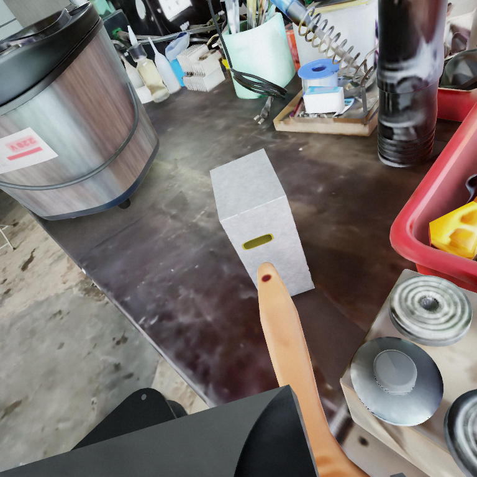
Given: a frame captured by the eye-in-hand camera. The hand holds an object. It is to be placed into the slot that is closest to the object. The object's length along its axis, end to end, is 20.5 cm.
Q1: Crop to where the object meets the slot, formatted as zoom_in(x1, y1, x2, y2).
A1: zoom_in(190, 190, 350, 350)
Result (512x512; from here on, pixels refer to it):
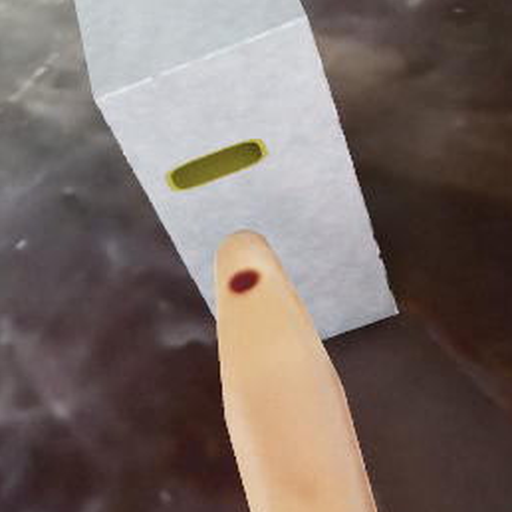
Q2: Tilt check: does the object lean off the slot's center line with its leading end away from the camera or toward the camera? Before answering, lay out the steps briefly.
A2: Leading end at [238, 236]
50 mm back along its center line: [290, 427]
If it were straight, that would be at [303, 447]
The difference has a component of 20.0 px toward the camera
At about 2.87 px/mm, that's 20.0 / 2.87 = 7.0 mm
Its rear end leans asin(7.0 / 50) = 8° that way, so its leading end points away from the camera
Answer: Away
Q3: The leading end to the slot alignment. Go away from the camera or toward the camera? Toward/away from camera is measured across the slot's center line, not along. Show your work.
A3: Leading end at [238, 236], slot at [216, 165]
Gap along the axis ≈ 18.9 mm
Pushed straight in, it lands at [218, 174]
Its miss has a component of 9.0 px away from the camera
Scale that way ≈ 3.09 px/mm
Offset = 9.0 / 3.09 = 2.9 mm
Answer: Toward
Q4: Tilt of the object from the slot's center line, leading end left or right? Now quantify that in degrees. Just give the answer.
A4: 1 degree right
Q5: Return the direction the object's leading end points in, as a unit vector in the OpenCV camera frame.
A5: [-0.11, -0.58, 0.80]
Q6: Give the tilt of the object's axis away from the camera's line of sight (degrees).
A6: 42
